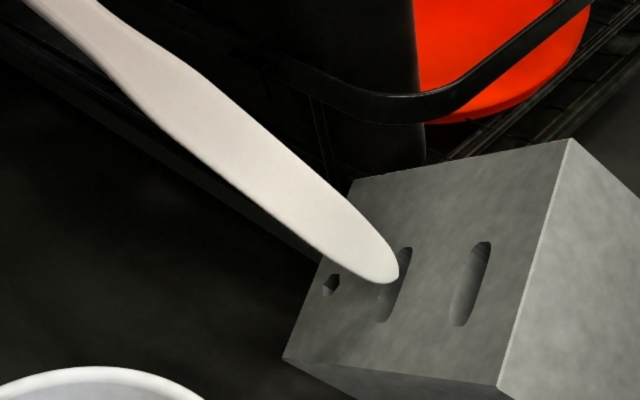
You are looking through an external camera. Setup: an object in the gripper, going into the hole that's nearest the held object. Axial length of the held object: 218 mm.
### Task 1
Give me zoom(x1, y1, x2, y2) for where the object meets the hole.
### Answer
zoom(230, 110, 500, 380)
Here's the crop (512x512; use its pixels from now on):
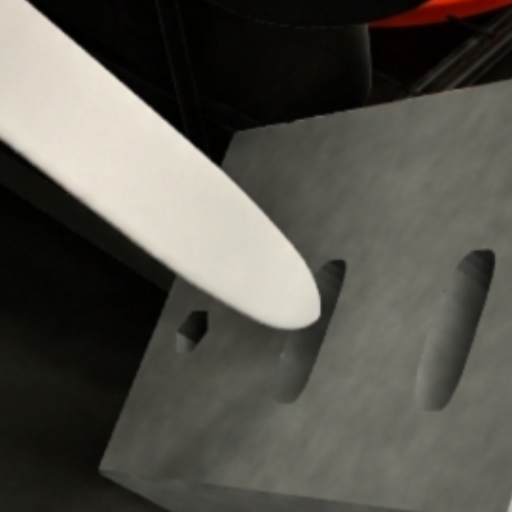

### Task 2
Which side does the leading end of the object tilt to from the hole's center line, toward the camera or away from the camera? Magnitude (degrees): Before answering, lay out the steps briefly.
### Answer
Leading end at (314,317)
30 mm back along its center line: (130,169)
If it were straight, that would be at (129,196)
The difference has a component of 17.5 px away from the camera
At about 3.9 px/mm, that's 17.5 / 3.9 = 4.5 mm
Its rear end leans asin(4.5 / 30) = 9° that way, so its leading end points toward the camera
Final answer: 9° toward

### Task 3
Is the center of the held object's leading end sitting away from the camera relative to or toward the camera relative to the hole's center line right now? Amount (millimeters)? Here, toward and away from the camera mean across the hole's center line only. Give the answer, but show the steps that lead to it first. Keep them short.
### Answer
Leading end at (314,317), hole at (307,330)
Gap along the axis ≈ 2.7 mm
Pushed straight in, it lands at (329,327)
Its miss has a component of 17.0 px toward the camera
Scale that way ≈ 4.77 px/mm
Offset = 17.0 / 4.77 = 3.6 mm
Final answer: 3.6 mm toward

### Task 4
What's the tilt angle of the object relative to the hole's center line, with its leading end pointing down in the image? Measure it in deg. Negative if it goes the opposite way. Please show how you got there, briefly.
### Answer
Leading end at (314,317)
30 mm back along its center line: (130,169)
If it were straight, that would be at (129,196)
The difference has a component of 23.6 px up in the image
At about 8.83 px/mm, that's 23.6 / 8.83 = 2.7 mm
Its rear end leans asin(2.7 / 30) = 5° that way, so its leading end points down in the image
Final answer: 5

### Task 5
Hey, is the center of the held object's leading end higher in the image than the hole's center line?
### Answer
Yes
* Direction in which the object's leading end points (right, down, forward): [0.74, 0.60, 0.32]
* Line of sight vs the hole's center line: 55°
